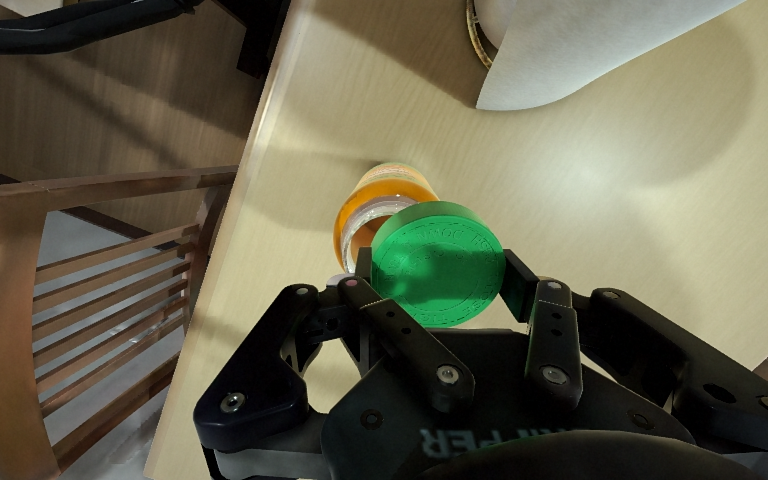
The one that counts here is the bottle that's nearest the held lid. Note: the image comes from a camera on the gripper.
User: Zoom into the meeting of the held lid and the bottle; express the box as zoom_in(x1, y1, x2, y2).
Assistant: zoom_in(260, 120, 550, 410)
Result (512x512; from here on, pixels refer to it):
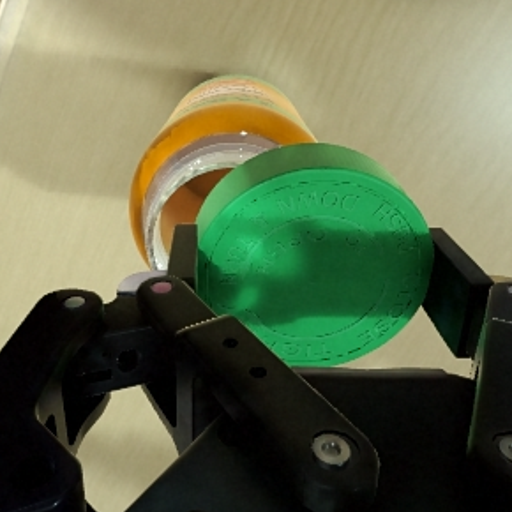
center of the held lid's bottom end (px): x=302, y=247
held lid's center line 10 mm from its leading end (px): x=308, y=264
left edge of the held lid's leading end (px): x=194, y=266
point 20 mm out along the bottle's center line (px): x=234, y=271
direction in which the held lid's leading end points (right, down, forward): [-0.03, -0.46, 0.89]
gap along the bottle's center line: 16.8 mm
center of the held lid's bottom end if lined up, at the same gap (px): x=234, y=267
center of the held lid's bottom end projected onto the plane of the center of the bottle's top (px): x=296, y=228
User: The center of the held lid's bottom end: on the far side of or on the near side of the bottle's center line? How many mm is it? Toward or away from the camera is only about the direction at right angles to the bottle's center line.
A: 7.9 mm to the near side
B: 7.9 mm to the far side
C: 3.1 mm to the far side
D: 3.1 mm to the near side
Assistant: D
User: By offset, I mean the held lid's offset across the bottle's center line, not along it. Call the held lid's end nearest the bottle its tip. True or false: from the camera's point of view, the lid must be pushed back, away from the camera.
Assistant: True
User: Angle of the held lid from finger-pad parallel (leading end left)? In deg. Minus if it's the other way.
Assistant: 1
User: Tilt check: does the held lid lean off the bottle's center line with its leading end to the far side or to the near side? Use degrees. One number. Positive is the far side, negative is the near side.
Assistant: -9
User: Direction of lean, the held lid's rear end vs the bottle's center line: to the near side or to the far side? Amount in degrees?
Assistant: far side, 9°
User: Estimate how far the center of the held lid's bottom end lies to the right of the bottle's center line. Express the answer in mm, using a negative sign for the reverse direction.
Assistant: 22.5
